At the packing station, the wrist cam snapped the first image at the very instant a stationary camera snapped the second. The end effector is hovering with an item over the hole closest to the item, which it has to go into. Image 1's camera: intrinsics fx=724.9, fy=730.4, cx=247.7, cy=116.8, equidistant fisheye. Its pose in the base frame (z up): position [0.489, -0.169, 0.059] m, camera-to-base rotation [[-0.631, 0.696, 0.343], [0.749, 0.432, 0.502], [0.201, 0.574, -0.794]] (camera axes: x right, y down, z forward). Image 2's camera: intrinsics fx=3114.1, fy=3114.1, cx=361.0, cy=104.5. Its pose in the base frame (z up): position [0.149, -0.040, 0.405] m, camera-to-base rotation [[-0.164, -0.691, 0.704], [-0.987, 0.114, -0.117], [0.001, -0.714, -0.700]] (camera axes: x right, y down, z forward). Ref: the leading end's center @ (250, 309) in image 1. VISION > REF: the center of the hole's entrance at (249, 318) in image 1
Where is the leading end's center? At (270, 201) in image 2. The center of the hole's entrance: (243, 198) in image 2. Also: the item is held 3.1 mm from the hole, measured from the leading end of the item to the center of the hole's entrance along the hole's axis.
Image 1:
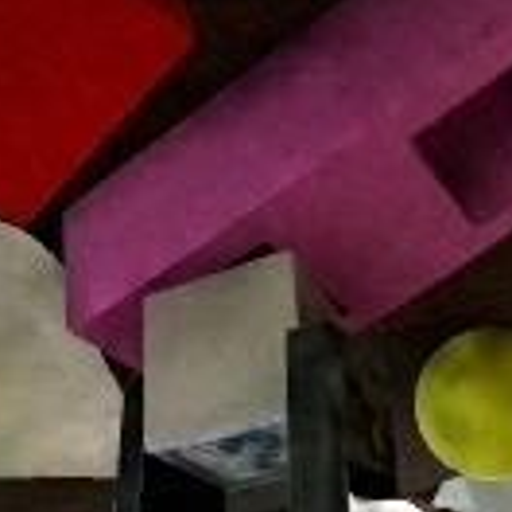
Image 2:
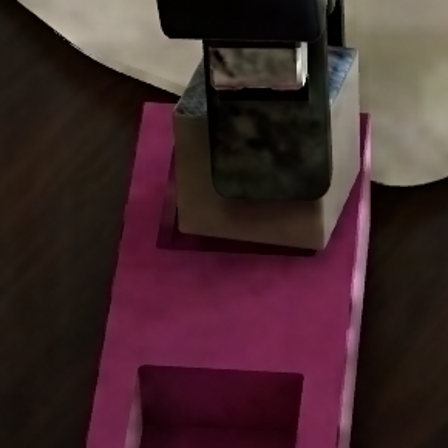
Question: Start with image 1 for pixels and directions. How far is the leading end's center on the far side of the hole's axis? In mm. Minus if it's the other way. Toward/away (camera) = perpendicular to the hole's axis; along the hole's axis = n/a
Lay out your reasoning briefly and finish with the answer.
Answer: Image 1: leading end at (250, 309), hole at (249, 318)
Image 2: leading end at (270, 201), hole at (243, 198)
Let g be the gap along the axis, d the offset away from image 1's camera, and s the offset to the right in image 1
s ≈ 0.5 mm
In image 1 it looks -1.5 mm out along the axis: 0.79 g + 0.61 d = -1.5
In image 2 it looks 5.2 mm across the axis (right is positive): -0.83 d - 0.56 s = 5.2
Solving: g = 3.2 mm, d = -6.6 mm
So: -6.6
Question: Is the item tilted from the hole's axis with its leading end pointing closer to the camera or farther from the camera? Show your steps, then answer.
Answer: If it were straight, the item would be seen about 52° from end-on
It's seen about 59° from end-on
Its rear end leans 59 - 52 = 7° farther from the camera, so its leading end points closer to the camera
So: closer
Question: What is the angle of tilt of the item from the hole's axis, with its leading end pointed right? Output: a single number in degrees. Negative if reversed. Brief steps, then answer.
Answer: Leading end at (250, 309)
20 mm back along its center line: (261, 412)
If it were straight, that would be at (275, 403)
The difference has a component of 15.9 px left
At about 6.21 px/mm, that's 15.9 / 6.21 = 2.6 mm
Its rear end leans asin(2.6 / 20) = 7° that way, so its leading end points right
So: 7
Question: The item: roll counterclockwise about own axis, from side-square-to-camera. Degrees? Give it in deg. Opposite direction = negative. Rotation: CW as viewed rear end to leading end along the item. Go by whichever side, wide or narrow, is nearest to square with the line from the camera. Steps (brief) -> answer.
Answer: Across its leading end, its midline runs from (183, 330) to (320, 286)
Square to the camera, that would run from (174, 317) to (325, 300)
So it's rolled about 22° counterclockwise
So: 22
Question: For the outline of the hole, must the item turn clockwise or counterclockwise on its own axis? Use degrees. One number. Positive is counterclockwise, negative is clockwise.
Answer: 10
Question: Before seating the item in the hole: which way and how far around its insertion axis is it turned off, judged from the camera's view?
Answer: clockwise 10°
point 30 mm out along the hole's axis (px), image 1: (287, 458)
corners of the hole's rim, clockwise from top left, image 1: (138, 322), (263, 239), (352, 312), (237, 381)
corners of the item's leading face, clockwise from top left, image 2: (218, 152), (361, 169), (325, 253), (177, 234)
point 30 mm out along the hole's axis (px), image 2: (239, 85)
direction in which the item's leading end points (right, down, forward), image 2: [0.03, 0.82, 0.57]
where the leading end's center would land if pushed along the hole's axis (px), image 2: (271, 213)
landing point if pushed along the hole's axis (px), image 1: (246, 296)
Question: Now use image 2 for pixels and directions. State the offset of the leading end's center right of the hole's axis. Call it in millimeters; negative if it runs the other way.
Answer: 5.2
